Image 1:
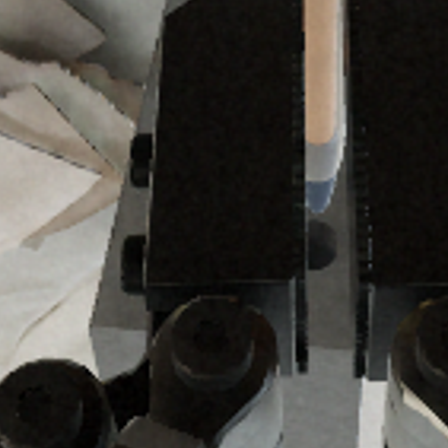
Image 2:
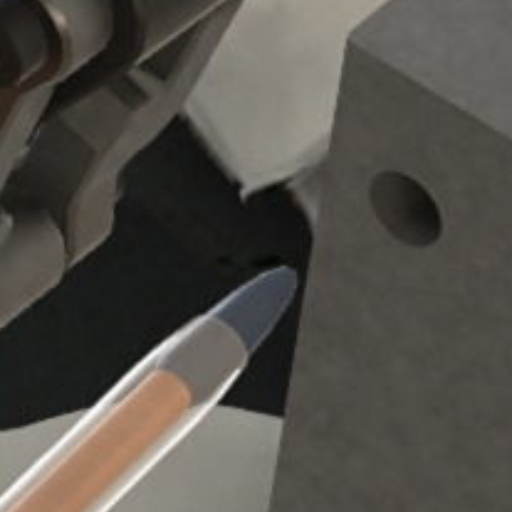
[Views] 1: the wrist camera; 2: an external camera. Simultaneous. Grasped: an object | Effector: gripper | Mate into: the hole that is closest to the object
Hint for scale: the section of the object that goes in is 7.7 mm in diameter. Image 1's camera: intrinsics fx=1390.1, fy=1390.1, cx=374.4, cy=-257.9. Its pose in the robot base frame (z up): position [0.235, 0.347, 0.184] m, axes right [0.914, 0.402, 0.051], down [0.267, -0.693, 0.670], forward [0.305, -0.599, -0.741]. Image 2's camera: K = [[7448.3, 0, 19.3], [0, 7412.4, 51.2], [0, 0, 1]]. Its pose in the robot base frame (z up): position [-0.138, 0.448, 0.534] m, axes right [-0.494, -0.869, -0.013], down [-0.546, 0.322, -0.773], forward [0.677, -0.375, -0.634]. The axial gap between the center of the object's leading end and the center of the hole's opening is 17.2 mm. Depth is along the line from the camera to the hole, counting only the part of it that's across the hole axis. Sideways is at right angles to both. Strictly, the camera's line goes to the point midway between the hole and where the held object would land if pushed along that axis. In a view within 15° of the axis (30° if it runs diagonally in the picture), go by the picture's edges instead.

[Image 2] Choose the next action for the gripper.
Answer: Swing the object's back end 3° toward the top of the picture and 4° nearer to the camera, pivoting on its leading end. Move the object 2.4 mm toward the bottom of the picture and 2.7 mm further from the camera. Then guide it straight in.
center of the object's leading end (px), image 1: (317, 209)
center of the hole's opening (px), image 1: (312, 245)
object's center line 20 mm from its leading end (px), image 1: (317, 124)
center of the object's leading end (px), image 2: (292, 272)
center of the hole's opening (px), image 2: (405, 209)
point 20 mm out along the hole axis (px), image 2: (278, 318)
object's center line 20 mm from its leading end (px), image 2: (161, 399)
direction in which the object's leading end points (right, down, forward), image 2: [0.62, -0.57, 0.54]
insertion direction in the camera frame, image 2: [0.63, -0.50, 0.60]
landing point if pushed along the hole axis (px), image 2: (401, 178)
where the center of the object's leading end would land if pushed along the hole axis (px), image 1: (316, 266)
